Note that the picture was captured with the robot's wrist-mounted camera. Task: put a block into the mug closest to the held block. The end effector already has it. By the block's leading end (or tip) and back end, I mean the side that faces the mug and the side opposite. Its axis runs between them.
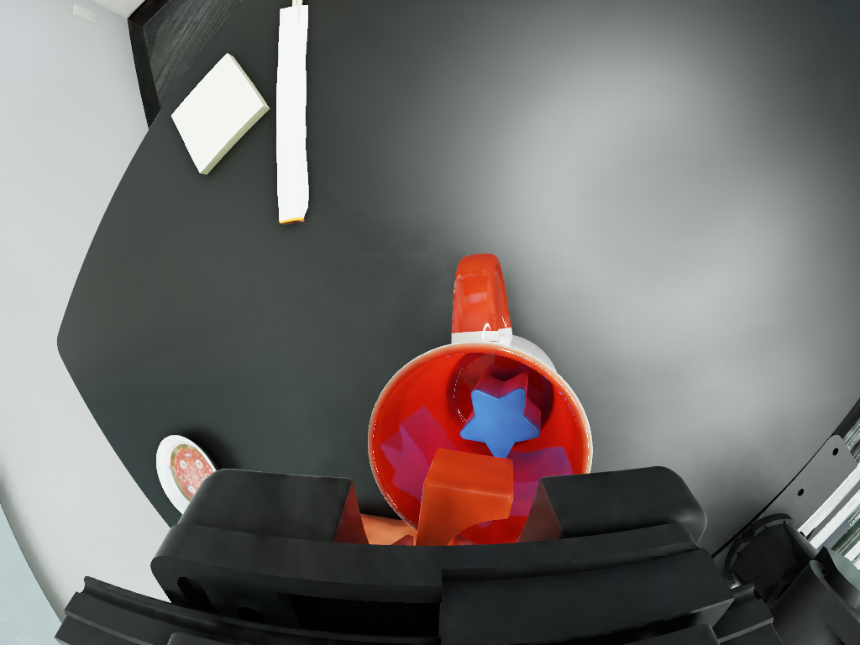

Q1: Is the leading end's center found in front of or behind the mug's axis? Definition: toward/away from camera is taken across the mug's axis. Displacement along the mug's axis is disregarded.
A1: Behind

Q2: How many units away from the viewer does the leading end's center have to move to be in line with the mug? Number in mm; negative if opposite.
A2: -26.5

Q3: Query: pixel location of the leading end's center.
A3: (463, 517)

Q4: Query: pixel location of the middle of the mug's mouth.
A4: (475, 457)

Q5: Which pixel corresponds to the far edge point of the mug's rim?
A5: (443, 539)

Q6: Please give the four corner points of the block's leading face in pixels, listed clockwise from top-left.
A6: (437, 446), (513, 458), (486, 577), (420, 566)

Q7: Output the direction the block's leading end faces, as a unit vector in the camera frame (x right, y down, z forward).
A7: [0.17, -0.11, 0.98]

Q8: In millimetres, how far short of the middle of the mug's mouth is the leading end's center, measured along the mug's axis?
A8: 2.0 mm

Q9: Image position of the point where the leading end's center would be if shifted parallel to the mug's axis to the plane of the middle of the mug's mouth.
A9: (464, 515)
